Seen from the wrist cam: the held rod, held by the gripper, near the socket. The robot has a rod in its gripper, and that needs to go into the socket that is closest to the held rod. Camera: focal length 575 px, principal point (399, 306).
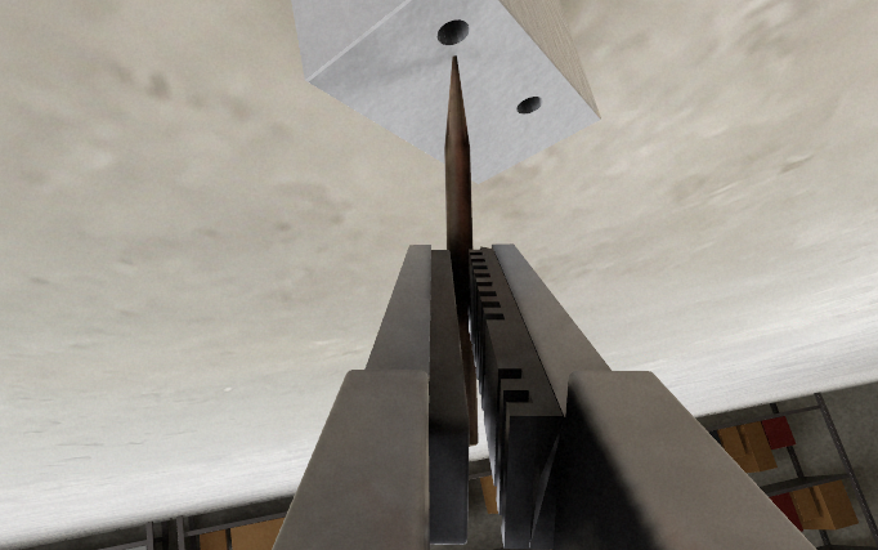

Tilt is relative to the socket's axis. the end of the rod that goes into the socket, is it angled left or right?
right
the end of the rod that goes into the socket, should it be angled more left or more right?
left
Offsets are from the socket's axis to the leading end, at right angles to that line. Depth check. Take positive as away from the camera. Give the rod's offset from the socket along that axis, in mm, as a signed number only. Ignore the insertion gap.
+5.0
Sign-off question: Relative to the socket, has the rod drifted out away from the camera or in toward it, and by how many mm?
Out away from the camera, 5.0 mm
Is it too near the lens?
No
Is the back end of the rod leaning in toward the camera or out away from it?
away
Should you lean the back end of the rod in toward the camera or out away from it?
toward
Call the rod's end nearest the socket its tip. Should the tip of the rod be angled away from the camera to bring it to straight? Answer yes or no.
yes
